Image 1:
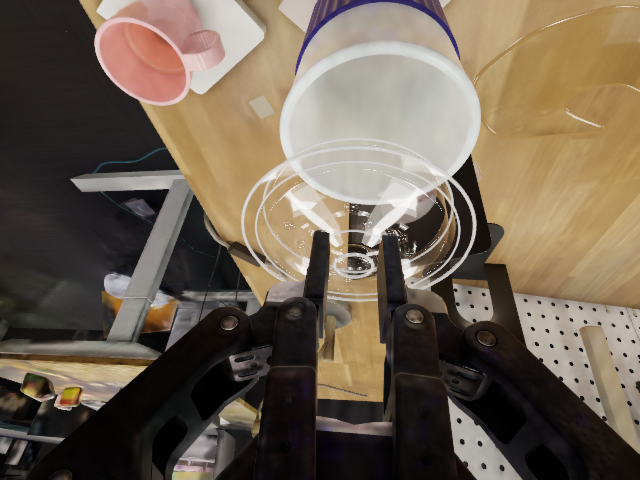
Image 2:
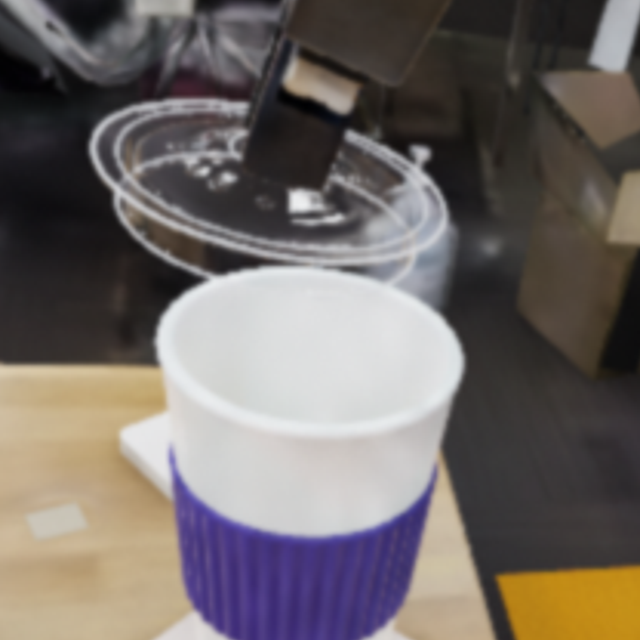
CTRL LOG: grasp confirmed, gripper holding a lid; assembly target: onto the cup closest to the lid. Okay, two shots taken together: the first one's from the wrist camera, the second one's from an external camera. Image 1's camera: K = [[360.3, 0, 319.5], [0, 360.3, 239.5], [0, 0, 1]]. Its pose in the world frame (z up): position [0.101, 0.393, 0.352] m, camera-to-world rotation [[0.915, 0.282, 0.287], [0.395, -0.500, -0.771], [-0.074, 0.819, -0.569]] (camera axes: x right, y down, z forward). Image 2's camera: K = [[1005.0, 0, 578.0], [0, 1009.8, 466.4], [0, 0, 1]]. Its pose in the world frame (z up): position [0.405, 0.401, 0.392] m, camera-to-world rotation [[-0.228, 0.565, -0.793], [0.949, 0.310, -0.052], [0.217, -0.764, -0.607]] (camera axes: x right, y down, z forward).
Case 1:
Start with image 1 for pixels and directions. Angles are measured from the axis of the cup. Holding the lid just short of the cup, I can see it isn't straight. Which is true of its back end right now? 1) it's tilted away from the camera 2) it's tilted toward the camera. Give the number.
2
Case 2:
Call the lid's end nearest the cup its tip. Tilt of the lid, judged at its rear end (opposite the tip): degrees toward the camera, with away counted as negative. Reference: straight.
5°
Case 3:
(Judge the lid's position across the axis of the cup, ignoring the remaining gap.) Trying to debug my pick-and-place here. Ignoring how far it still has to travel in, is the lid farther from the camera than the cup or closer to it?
Farther
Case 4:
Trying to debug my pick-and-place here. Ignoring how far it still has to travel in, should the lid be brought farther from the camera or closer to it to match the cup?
Closer
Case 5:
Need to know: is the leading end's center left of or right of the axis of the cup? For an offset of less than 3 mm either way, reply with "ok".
Left
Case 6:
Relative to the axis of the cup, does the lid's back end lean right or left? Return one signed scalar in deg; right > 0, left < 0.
0
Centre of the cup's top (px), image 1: (376, 142)
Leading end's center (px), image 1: (355, 216)
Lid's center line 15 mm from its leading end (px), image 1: (354, 242)
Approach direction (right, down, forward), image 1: [0.07, -0.82, 0.57]
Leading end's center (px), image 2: (273, 222)
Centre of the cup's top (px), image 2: (316, 340)
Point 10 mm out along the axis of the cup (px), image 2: (318, 311)
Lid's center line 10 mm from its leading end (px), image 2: (277, 189)
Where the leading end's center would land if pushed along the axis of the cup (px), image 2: (269, 321)
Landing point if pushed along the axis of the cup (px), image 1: (356, 164)
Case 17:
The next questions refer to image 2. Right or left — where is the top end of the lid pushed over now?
It is pushed over to the right.
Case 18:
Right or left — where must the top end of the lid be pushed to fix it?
It must be pushed to the left.
